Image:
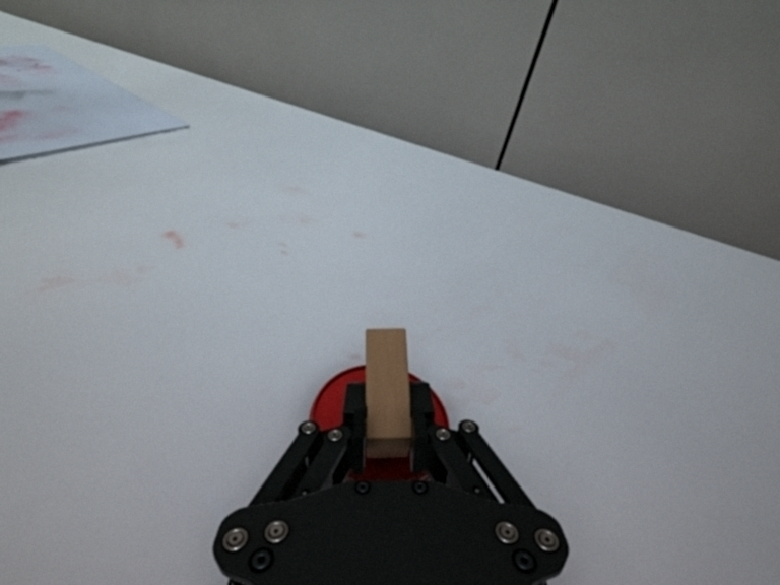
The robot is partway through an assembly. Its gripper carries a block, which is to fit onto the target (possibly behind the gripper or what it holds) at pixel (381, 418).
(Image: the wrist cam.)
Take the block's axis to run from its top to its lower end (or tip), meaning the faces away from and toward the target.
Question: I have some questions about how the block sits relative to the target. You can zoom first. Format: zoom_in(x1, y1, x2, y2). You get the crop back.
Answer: zoom_in(230, 250, 510, 530)
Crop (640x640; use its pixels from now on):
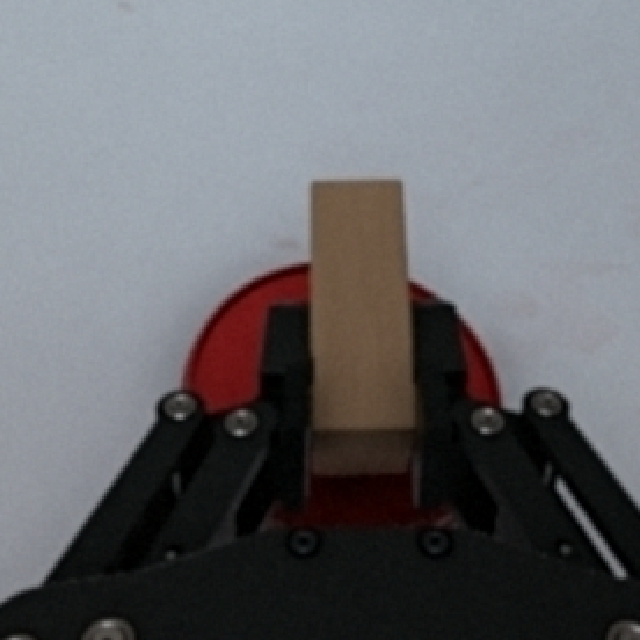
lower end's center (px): (356, 353)
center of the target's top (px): (347, 384)
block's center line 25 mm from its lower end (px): (359, 304)
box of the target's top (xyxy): [185, 260, 502, 541]
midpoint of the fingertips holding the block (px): (359, 325)
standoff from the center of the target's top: 9.2 mm
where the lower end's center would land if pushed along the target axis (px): (348, 381)
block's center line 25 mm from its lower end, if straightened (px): (378, 269)

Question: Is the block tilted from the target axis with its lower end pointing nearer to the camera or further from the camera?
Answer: further

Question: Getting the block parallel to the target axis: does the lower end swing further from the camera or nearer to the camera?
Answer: nearer

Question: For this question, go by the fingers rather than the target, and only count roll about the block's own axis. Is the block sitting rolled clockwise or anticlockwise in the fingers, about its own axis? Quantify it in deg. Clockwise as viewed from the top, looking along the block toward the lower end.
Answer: anticlockwise, 1°

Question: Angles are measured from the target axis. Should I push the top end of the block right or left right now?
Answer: Right

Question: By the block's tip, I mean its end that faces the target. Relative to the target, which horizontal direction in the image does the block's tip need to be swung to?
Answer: Left
